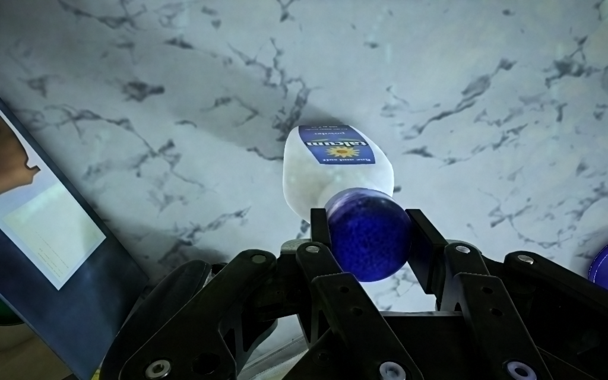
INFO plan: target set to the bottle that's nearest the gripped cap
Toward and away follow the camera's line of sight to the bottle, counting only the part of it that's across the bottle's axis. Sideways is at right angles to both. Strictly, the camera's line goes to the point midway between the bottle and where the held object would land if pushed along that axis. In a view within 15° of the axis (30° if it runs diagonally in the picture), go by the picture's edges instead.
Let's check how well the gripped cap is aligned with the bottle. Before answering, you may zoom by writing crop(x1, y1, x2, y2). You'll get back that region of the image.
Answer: crop(290, 160, 450, 320)
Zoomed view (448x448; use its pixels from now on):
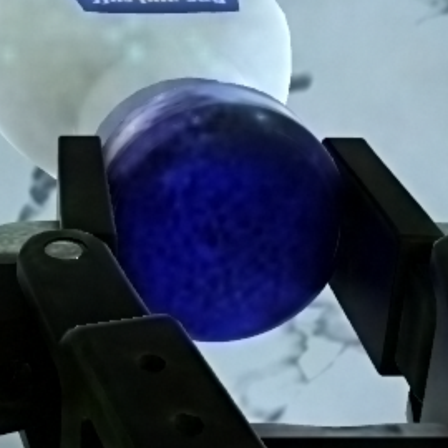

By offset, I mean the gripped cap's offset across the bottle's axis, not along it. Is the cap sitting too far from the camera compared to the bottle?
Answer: No

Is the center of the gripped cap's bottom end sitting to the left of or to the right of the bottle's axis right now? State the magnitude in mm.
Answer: 1.9 mm right

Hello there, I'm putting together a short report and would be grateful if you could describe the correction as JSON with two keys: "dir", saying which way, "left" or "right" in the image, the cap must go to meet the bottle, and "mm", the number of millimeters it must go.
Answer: {"dir": "left", "mm": 1.9}

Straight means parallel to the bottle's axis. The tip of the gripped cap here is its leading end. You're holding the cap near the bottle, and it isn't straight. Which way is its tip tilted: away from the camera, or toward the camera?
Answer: away

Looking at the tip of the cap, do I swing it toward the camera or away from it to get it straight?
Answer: Toward

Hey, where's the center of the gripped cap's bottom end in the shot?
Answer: (206, 195)

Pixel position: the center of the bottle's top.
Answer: (181, 168)

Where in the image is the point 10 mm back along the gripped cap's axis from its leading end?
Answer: (217, 217)

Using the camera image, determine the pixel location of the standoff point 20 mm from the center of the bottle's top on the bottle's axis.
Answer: (206, 222)

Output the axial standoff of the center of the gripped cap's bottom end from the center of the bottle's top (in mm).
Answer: 16.3

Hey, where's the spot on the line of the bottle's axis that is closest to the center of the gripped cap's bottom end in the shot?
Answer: (201, 211)

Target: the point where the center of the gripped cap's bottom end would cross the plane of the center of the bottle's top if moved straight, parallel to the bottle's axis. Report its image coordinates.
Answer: (186, 152)
